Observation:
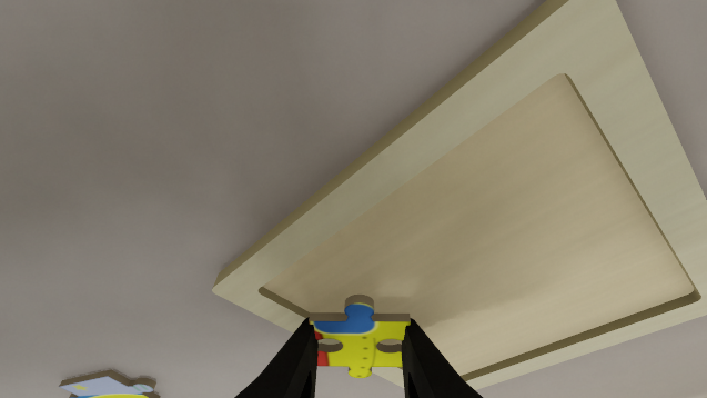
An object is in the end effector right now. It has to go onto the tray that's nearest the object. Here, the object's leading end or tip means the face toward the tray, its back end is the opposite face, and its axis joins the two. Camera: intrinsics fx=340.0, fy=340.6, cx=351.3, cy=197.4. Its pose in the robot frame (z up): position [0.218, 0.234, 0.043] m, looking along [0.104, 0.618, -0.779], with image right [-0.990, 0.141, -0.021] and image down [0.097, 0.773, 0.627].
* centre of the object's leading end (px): (359, 337)
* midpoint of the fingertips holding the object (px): (359, 332)
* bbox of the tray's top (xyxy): [256, 61, 697, 383]
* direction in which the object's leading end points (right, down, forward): [0.02, -0.64, 0.76]
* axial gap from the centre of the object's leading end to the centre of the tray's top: 4 mm
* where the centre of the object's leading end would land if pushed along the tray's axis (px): (359, 326)

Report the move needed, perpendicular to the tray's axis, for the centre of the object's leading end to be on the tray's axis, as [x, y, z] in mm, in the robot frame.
[-35.1, -16.9, 0.0]

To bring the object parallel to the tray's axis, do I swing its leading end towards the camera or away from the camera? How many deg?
1° away

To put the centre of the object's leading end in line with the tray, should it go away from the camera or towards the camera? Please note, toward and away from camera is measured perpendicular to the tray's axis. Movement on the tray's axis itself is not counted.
towards

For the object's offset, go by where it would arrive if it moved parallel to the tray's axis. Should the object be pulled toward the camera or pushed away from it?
pulled

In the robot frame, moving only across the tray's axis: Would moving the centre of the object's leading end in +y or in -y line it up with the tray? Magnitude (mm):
17 mm -y

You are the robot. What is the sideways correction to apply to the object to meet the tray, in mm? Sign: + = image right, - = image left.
+36 mm

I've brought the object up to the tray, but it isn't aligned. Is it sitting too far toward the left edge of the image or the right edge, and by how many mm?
The left edge, 36 mm

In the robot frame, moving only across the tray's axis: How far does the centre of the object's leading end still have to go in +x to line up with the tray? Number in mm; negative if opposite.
-35

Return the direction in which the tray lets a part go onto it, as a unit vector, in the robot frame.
[0.00, 0.00, -1.00]
